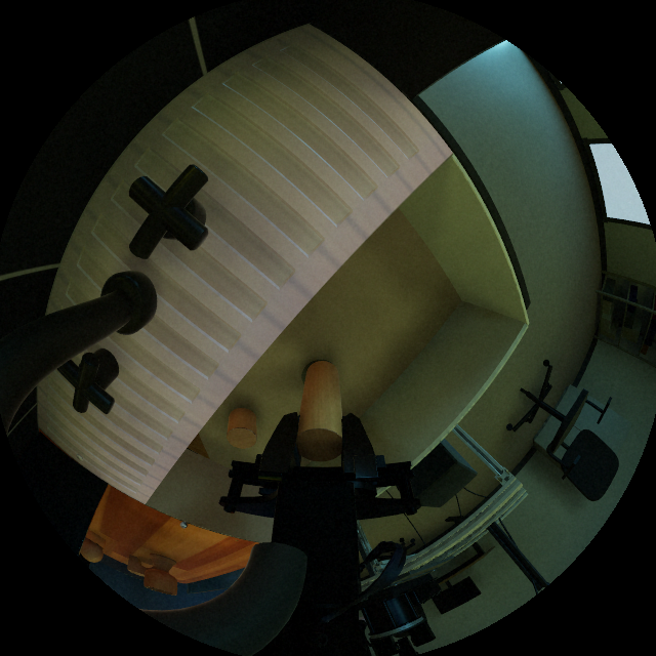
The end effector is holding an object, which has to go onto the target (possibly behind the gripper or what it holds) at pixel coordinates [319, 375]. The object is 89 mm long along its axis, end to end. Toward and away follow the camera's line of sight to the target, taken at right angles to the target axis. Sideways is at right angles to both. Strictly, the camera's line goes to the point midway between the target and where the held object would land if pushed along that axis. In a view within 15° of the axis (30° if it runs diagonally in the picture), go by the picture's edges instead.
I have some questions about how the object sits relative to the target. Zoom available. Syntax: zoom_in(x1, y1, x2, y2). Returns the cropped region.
zoom_in(270, 330, 420, 480)
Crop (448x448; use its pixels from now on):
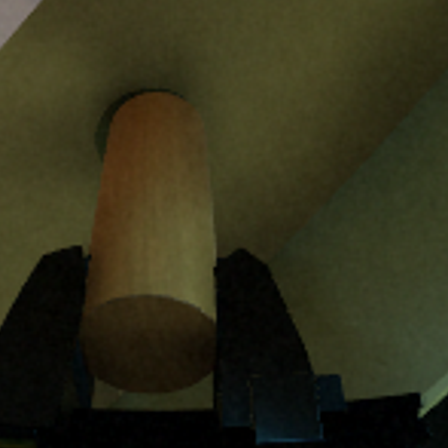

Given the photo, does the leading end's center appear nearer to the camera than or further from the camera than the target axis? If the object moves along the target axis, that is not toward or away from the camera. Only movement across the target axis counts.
nearer

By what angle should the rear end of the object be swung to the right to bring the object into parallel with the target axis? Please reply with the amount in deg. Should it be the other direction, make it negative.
13

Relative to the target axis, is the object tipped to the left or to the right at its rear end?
left

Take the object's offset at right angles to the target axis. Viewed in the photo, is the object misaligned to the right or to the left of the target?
Right

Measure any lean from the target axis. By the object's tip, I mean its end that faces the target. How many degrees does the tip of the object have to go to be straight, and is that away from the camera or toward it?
7°, toward the camera

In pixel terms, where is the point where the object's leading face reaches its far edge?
(174, 173)

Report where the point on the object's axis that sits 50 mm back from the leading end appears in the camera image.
(153, 233)

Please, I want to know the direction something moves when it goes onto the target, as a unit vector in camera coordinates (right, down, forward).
[-0.26, -0.31, 0.91]

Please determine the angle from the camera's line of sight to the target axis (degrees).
33°

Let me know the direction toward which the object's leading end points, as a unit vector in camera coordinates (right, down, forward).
[0.00, -0.29, 0.96]

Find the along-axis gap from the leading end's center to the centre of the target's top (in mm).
11 mm

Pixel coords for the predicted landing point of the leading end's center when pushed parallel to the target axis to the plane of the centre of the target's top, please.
(149, 118)

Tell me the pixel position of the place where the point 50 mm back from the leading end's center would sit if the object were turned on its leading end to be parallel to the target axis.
(207, 233)

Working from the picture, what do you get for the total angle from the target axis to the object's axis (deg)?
15°
